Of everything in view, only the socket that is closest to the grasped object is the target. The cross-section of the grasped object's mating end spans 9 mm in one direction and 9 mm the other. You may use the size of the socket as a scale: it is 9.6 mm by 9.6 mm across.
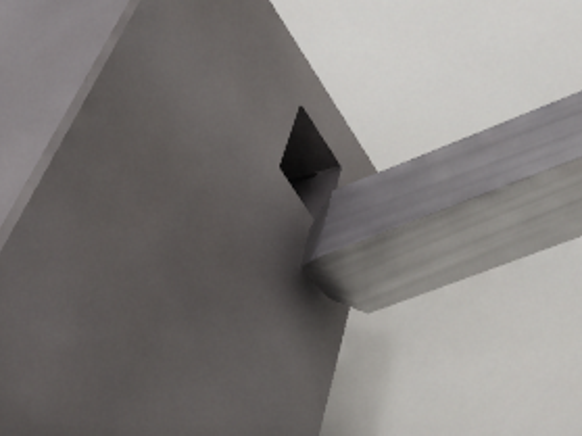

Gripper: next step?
Tilt the grasped object's back end 6 degrees down in the image and 3 degrees farther from the camera, pivoting on its leading end. Turn it 3 degrees clockwise, as seen from its back end. Move the grasped object 9 mm up in the image and 4 mm farther from the camera. Then slide it straight in.
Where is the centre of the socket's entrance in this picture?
(311, 167)
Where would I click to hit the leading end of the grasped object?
(318, 264)
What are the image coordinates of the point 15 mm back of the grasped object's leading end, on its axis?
(444, 215)
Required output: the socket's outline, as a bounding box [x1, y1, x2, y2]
[278, 103, 342, 233]
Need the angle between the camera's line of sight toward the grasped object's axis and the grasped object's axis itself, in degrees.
58
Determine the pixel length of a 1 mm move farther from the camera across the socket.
4.5
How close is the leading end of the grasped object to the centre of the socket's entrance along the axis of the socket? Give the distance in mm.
0 mm
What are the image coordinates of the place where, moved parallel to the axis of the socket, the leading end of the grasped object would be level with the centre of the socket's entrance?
(313, 265)
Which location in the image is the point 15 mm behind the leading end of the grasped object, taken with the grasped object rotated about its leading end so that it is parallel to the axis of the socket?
(452, 229)
